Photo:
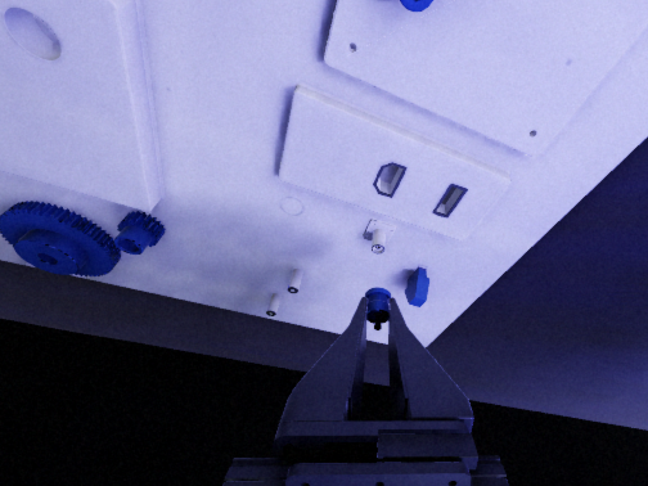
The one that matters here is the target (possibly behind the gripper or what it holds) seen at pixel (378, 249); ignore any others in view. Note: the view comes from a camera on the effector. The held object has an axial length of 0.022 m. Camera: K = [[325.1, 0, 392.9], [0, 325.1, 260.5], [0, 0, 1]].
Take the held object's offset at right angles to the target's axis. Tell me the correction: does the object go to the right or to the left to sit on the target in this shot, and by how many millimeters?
To the left, 2 millimeters
